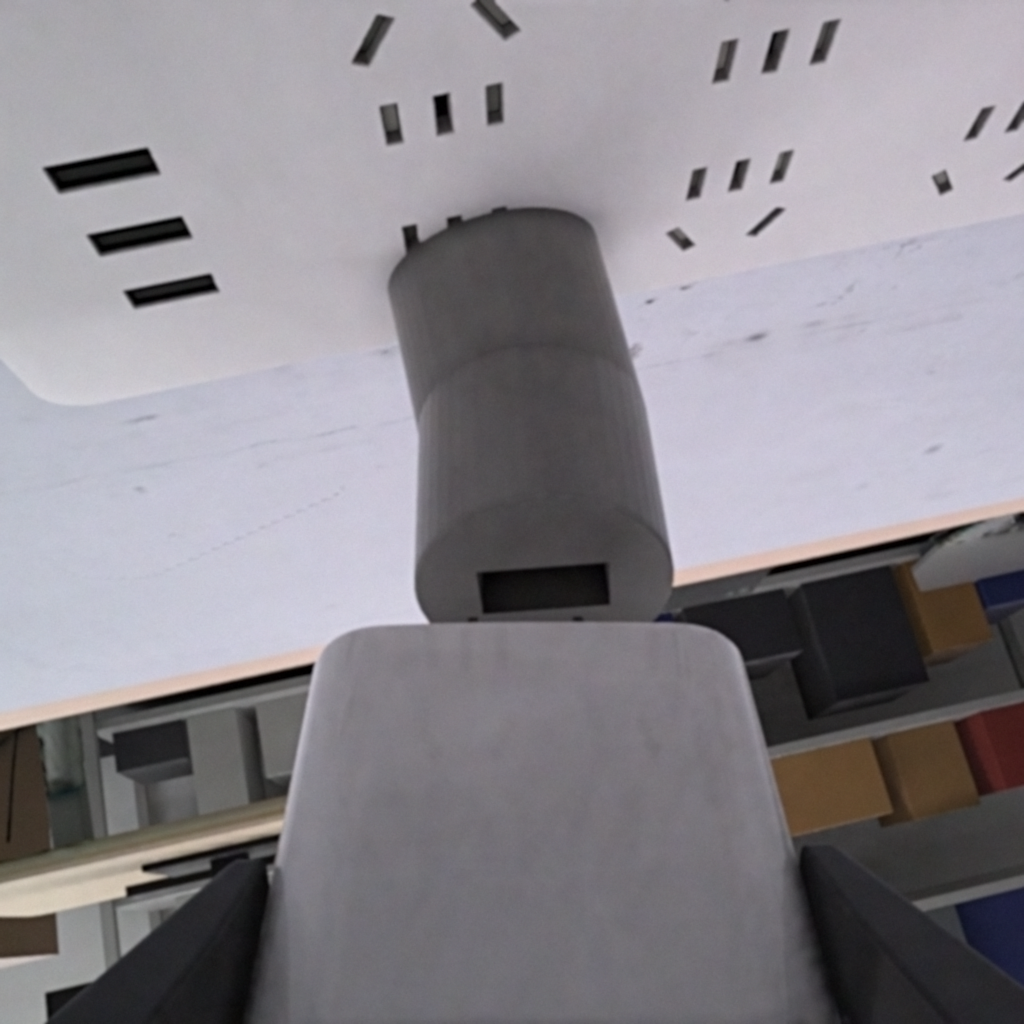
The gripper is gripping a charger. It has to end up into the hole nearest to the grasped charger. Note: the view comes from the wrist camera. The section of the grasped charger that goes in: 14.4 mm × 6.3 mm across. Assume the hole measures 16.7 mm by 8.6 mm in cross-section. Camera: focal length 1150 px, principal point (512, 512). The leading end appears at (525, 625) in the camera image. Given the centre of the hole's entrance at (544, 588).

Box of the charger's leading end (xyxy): [468, 609, 582, 642]
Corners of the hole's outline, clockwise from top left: (475, 571), (609, 561), (610, 605), (482, 614)
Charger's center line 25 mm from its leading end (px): (529, 770)
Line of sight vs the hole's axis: 50.4 deg
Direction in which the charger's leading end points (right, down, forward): [-0.01, -0.55, 0.84]
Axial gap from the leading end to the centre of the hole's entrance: 3 mm
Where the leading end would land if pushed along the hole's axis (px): (523, 605)

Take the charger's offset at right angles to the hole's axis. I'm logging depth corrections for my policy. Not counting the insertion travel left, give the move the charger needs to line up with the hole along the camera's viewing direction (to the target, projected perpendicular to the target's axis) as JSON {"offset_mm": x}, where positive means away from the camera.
{"offset_mm": -3}

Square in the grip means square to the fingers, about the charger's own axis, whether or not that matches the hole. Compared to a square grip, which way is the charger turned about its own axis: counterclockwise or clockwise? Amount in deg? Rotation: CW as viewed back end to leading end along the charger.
1.8 deg clockwise

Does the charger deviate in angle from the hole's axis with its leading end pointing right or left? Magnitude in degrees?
0.7 deg right

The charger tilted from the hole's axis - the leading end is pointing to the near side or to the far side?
Far side

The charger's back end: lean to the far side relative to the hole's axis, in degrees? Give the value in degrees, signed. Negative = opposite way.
-13.4

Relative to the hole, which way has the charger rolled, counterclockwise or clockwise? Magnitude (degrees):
4.6 deg clockwise

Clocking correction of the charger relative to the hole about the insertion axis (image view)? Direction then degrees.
CCW 4.6 deg
